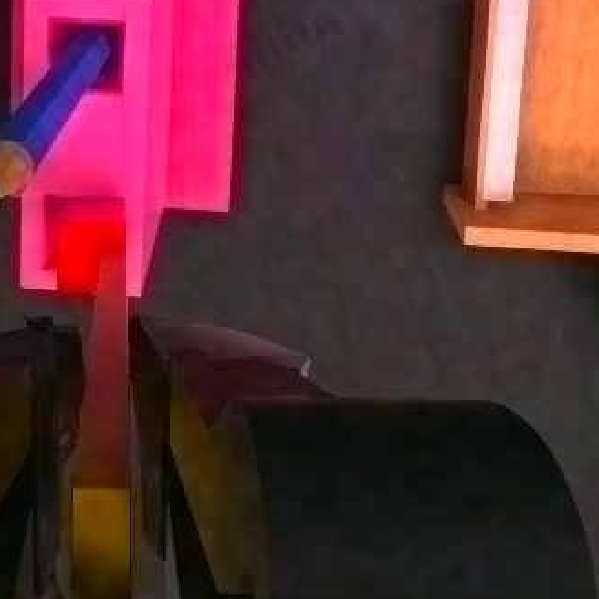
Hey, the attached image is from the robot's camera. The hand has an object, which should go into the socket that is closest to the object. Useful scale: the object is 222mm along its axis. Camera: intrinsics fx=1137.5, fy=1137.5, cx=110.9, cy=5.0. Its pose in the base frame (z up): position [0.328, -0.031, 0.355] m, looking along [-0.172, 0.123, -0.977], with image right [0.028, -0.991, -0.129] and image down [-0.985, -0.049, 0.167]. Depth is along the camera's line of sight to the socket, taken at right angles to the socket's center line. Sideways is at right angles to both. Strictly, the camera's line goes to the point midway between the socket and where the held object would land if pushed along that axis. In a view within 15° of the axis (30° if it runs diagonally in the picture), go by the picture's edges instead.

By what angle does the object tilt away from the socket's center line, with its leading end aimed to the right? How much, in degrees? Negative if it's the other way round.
-1

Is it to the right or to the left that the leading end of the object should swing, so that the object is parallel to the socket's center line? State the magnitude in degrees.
1° right

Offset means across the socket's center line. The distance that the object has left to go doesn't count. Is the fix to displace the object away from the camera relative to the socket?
Yes

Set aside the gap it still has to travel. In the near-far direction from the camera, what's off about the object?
It's too near the camera.

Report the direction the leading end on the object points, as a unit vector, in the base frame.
[-0.25, 0.11, -0.96]

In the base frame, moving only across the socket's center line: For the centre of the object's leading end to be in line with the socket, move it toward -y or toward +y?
+y

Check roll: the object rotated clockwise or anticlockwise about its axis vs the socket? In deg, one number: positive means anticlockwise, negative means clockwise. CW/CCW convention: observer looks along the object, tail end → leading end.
3

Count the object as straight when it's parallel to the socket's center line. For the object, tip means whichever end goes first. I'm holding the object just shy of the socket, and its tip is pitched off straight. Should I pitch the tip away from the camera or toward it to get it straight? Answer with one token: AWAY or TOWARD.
TOWARD

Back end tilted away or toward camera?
toward

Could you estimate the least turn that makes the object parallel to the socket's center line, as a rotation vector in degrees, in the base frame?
[-6, -14, 0]

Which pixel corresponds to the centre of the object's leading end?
(97, 225)

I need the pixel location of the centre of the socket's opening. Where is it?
(81, 234)

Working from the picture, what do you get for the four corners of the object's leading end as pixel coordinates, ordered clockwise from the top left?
(69, 197), (125, 197), (125, 253), (69, 254)

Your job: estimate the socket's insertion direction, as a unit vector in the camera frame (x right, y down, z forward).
[0.13, -0.17, 0.98]

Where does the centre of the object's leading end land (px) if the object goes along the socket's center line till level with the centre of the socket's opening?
(100, 218)

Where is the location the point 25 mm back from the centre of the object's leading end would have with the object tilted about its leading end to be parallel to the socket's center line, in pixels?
(83, 261)

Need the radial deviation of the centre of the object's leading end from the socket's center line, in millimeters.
7.2
